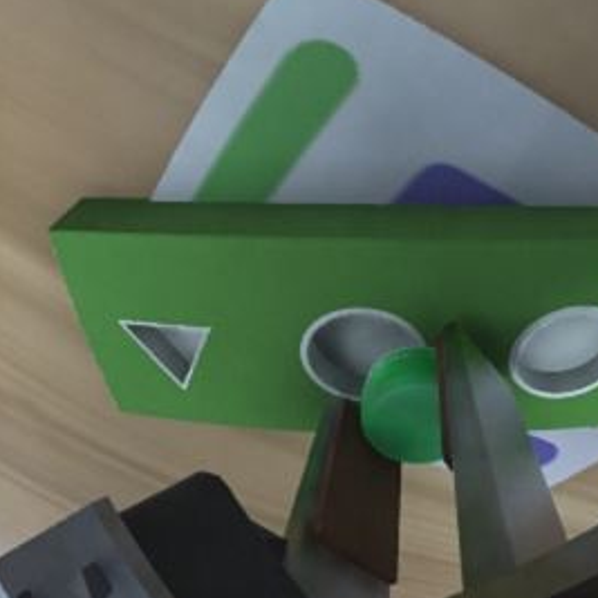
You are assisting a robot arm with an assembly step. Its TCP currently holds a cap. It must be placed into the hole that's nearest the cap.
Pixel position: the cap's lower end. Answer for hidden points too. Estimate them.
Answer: [418, 390]
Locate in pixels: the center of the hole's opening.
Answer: [364, 358]
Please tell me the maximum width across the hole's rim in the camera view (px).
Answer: 115 px
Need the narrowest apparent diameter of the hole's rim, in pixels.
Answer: 83 px
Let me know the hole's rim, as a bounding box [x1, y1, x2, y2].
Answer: [307, 313, 421, 397]
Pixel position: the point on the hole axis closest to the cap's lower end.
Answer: [363, 367]
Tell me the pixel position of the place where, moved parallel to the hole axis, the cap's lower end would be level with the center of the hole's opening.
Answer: [418, 381]
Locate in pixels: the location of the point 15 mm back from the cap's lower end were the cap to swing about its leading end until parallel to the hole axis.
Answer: [419, 432]
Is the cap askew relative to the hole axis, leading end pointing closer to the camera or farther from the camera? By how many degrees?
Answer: farther, 10.1°
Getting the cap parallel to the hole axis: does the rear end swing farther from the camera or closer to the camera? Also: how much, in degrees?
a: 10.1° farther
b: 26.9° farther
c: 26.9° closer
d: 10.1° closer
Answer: a
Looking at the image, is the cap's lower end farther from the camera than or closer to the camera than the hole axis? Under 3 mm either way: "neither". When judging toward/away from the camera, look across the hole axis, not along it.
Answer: farther
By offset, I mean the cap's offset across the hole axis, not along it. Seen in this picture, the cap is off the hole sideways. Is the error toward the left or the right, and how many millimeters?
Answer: Toward the right, 14.9 mm
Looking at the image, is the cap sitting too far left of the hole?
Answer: No
